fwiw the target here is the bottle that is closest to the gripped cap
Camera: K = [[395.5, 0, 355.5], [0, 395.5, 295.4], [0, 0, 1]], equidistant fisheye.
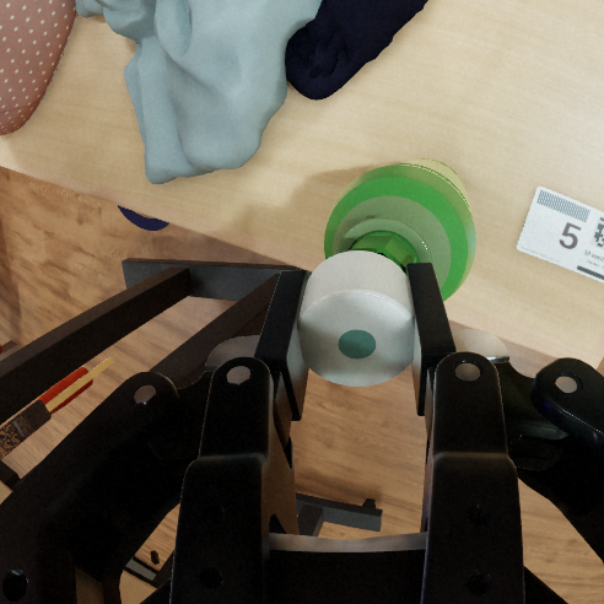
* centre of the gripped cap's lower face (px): (358, 297)
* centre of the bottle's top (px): (370, 287)
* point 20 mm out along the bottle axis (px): (353, 314)
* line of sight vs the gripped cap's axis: 33 degrees
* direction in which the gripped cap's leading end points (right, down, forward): [0.02, -0.54, 0.84]
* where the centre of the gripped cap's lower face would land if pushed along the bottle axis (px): (362, 291)

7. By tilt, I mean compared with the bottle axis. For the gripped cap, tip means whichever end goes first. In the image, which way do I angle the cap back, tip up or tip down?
Tip down

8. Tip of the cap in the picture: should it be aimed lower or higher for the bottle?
lower

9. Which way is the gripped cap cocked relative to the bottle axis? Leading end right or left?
left

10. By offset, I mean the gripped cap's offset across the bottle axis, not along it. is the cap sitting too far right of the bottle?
no

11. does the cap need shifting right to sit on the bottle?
yes

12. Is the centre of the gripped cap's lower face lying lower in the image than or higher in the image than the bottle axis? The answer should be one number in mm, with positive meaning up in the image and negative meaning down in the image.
-1.5

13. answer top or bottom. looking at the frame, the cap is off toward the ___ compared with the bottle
bottom
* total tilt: 17 degrees
